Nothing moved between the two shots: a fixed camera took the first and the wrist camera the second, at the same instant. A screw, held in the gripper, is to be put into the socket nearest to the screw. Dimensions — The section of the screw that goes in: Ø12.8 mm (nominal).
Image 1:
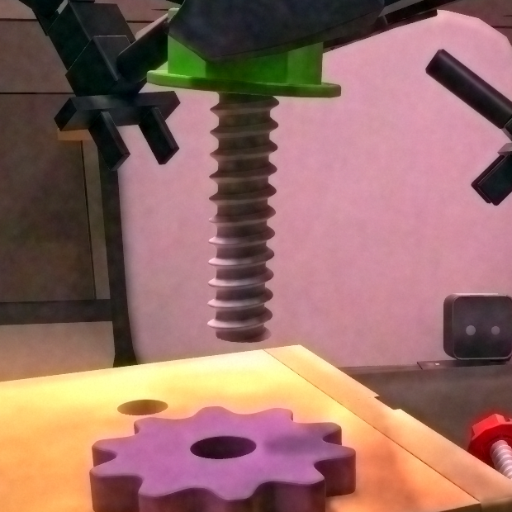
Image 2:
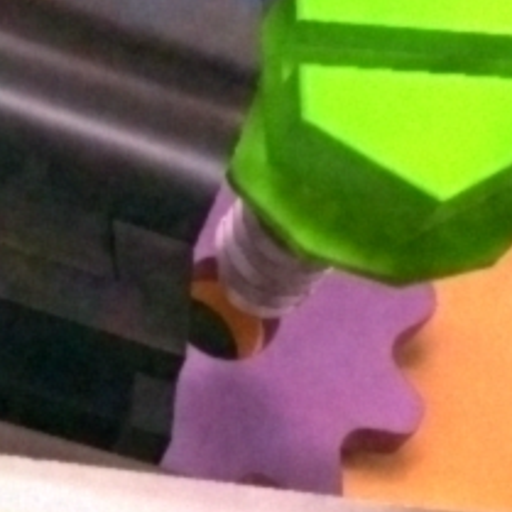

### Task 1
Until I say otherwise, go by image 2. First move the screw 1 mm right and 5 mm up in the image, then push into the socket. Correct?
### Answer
Not yet. Tilt the screw's top 4 degrees up in the image, pivoting on its bottom. Then make that move, and slide it straight in.
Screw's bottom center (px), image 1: (242,336)
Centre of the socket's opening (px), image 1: (223,446)
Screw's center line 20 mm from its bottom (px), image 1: (245,234)
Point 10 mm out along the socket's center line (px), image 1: (221,400)
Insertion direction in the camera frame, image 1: [-0.01, 0.94, 0.35]
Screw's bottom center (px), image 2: (262,270)
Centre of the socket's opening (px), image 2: (226,306)
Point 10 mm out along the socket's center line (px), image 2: (245,276)
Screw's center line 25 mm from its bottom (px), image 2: (326,193)
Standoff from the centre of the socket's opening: 24 mm
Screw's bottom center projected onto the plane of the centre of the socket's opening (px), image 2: (214,344)
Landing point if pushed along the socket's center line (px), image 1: (247,448)
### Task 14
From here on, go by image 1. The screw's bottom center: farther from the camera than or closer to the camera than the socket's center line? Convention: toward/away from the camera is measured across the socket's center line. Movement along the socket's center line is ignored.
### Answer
Closer
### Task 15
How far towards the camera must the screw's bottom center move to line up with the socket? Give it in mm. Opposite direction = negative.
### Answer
-2
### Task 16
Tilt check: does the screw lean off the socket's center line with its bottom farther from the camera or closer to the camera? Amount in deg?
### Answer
1 degree closer
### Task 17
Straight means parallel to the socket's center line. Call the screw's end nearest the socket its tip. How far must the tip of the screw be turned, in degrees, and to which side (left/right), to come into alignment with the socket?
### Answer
4 degrees, right
